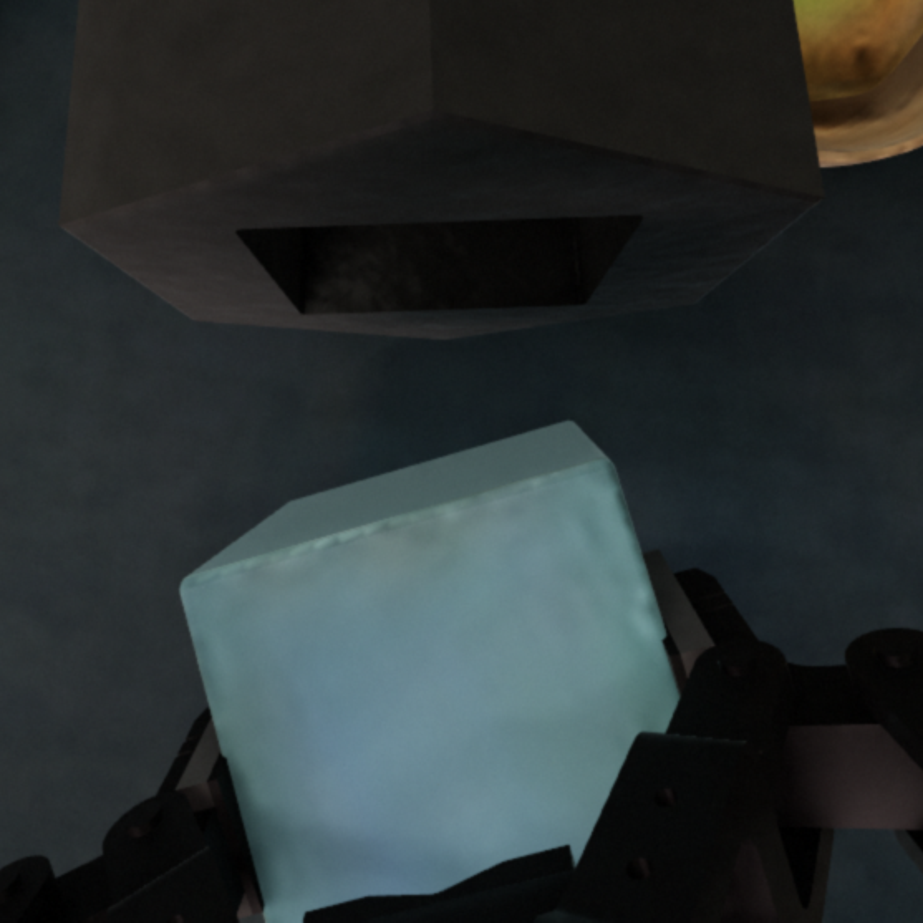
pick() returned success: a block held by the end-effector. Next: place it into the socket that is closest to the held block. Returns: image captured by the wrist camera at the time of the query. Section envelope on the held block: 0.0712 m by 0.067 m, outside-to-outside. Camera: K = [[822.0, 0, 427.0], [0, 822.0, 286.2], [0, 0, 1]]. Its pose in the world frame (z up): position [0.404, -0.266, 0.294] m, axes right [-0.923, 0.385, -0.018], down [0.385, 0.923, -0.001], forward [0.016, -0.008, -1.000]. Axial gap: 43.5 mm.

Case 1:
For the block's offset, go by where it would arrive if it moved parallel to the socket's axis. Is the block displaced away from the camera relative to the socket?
No
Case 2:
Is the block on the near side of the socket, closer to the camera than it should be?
Yes
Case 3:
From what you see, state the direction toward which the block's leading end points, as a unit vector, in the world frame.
[-0.10, -0.99, -0.09]
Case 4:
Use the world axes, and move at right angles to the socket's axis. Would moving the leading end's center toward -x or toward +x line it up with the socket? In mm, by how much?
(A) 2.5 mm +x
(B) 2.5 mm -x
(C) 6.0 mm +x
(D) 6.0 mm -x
D
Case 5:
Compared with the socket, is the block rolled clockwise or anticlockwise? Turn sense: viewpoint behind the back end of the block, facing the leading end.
Anticlockwise
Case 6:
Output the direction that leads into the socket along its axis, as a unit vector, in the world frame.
[-0.34, -0.90, -0.25]
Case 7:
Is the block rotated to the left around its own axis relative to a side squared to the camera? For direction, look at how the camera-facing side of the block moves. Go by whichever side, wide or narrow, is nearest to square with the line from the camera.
Yes
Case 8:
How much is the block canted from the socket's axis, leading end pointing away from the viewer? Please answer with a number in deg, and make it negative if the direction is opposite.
-9
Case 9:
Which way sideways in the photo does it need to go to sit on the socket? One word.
right
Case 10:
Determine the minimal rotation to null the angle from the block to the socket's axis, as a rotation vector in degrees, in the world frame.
[10, 0, -14]
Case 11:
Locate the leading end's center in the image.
x=412, y=483
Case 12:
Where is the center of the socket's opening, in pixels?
x=440, y=274
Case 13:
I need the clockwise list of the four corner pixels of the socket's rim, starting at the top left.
x=233, y=229, x=645, y=214, x=584, y=305, x=301, y=314
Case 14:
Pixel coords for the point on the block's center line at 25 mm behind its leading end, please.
x=449, y=611
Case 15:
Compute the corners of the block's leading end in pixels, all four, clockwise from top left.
x=173, y=581, x=285, y=501, x=573, y=417, x=611, y=455
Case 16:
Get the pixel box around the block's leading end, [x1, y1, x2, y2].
[173, 417, 611, 581]
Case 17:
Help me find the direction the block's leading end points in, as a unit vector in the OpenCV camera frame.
[-0.29, -0.95, 0.10]
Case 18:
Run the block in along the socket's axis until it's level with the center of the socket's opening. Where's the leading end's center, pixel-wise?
x=407, y=269
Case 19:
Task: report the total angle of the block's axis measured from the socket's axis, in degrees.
17°
